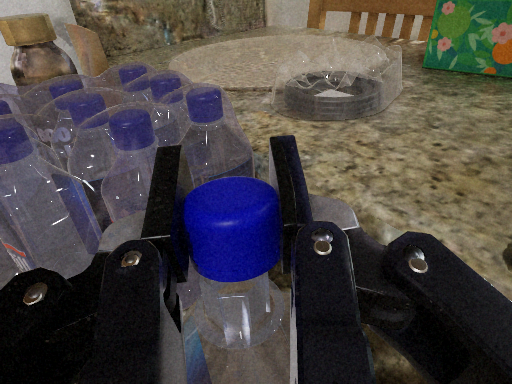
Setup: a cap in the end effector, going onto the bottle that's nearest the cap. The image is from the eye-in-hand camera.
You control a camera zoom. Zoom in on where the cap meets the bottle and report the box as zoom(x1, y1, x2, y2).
zoom(160, 160, 310, 310)
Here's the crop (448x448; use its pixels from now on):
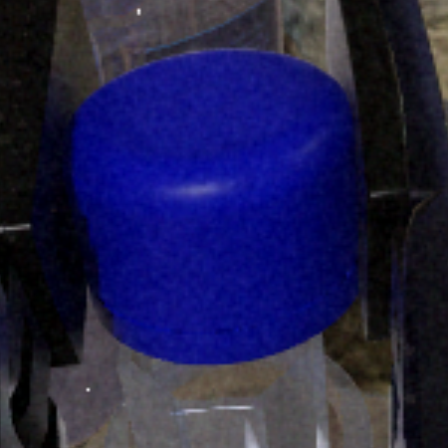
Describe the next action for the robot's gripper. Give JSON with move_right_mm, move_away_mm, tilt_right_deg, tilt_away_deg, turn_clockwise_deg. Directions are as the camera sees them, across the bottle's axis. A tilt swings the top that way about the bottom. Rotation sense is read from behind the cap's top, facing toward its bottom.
{"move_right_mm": -1.7, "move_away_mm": 0.0, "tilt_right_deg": 1, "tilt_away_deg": -7, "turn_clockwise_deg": 0}
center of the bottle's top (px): (221, 326)
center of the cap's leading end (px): (229, 270)
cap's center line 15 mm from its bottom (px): (211, 149)
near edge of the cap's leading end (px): (242, 364)
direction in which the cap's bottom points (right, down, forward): [0.09, 0.88, 0.46]
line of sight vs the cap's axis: 53°
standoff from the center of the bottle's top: 8.2 mm
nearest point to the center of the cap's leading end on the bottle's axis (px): (213, 272)
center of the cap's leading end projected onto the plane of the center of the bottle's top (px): (236, 323)
